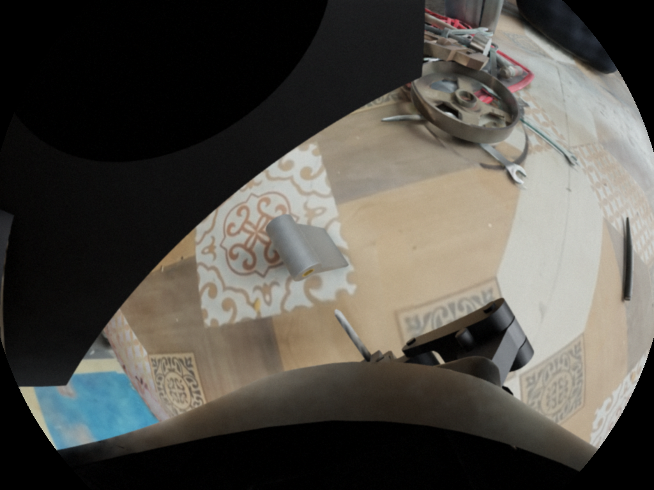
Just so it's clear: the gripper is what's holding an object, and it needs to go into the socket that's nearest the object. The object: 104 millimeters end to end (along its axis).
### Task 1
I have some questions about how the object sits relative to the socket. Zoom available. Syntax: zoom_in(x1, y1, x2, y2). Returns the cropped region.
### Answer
zoom_in(260, 240, 370, 350)
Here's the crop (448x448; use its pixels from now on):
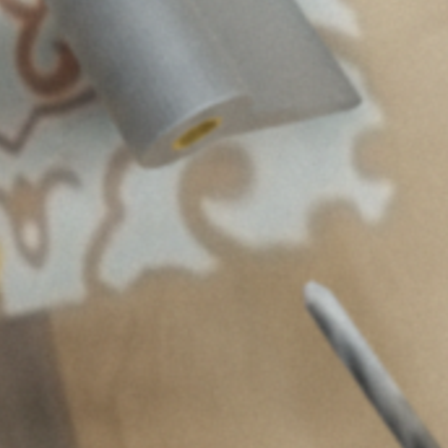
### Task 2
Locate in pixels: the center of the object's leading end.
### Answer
(307, 283)
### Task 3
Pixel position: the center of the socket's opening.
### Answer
(197, 133)
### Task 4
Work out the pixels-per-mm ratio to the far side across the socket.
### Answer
1.5
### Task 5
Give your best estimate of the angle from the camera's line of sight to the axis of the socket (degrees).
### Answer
75
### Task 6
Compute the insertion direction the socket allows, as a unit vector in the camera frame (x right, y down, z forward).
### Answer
[-0.53, -0.79, 0.31]
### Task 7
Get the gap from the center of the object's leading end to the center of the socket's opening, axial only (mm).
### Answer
32.7
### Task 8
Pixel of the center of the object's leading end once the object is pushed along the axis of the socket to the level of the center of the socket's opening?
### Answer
(207, 126)
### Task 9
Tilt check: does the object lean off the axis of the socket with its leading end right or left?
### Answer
left
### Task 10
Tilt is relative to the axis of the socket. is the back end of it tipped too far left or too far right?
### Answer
right
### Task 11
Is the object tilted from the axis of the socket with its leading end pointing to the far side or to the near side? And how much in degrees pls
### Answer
3° to the near side
